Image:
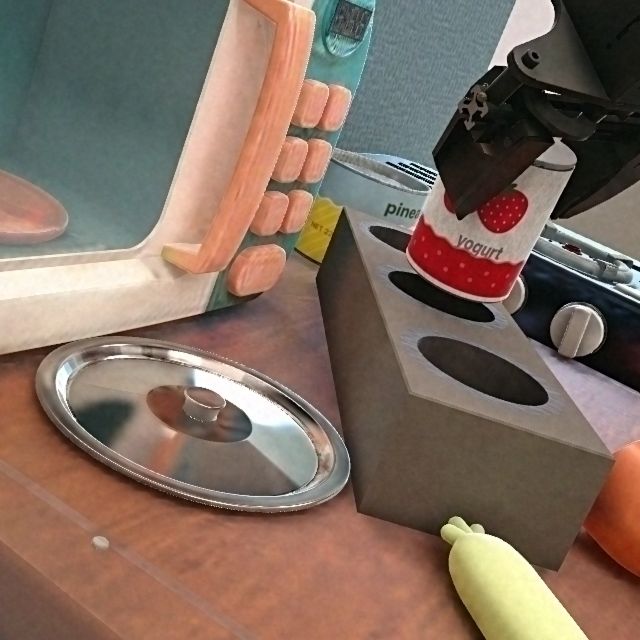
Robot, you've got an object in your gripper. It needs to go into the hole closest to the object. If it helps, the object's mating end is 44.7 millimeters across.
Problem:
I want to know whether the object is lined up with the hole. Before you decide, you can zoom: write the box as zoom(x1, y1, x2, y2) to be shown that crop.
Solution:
zoom(350, 210, 560, 420)
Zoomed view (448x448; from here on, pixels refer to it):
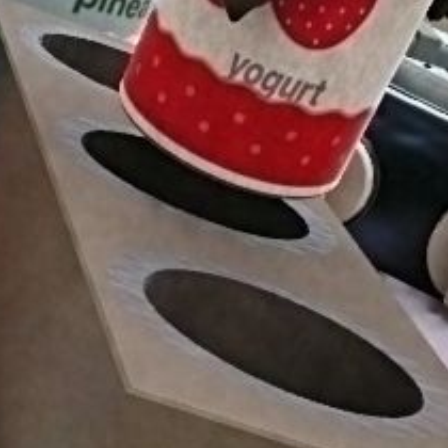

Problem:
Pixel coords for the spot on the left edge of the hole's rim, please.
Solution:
(82, 135)

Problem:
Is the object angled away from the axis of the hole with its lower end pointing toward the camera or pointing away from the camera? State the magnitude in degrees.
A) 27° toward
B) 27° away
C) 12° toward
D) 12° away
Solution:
D

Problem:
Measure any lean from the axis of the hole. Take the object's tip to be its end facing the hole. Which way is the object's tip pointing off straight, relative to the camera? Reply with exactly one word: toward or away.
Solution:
away

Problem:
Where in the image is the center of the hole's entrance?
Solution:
(194, 183)

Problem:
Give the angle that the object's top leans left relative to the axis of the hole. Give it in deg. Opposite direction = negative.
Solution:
-1

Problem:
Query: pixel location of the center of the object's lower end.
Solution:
(227, 134)

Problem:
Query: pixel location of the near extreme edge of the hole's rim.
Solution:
(182, 210)

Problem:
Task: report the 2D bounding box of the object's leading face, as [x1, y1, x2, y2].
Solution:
[117, 71, 338, 201]

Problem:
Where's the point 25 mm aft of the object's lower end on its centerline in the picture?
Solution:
(282, 18)

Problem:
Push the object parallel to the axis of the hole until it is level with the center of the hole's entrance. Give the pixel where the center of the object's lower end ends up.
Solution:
(204, 186)
